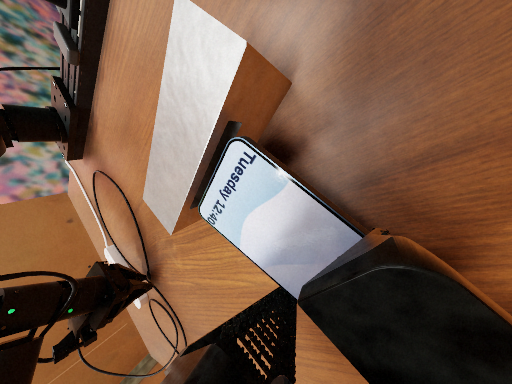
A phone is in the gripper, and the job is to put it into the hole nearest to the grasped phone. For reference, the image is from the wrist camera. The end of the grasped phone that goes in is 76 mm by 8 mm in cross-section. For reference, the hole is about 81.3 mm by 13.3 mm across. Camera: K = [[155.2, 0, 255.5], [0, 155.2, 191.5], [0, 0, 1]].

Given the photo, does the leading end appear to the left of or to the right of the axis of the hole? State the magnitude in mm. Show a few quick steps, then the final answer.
Leading end at (213, 177), hole at (211, 172)
Gap along the axis ≈ 4.5 mm
Pushed straight in, it lands at (209, 172)
Its miss has a component of 1.5 px to the left
Scale that way ≈ 1.4 px/mm
Offset = 1.5 / 1.4 = 1.1 mm
Answer: 1.1 mm left
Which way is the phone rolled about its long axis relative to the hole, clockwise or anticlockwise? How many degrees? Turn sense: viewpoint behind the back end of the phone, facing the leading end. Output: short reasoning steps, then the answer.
Across its leading end, its midline runs from (199, 206) to (233, 136)
Matched to the hole, that would run from (199, 206) to (233, 135)
So it's rolled about 0°
Answer: 0°
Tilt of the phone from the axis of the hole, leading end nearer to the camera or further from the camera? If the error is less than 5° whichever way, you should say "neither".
Nearer
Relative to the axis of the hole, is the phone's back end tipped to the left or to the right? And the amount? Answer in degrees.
6° right
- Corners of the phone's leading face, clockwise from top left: (229, 136), (236, 135), (203, 204), (196, 208)
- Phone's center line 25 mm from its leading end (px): (240, 199)
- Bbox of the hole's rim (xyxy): [188, 120, 242, 210]
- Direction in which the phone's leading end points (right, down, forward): [-0.77, -0.63, 0.09]
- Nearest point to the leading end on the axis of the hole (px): (215, 177)
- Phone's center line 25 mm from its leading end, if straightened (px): (237, 202)
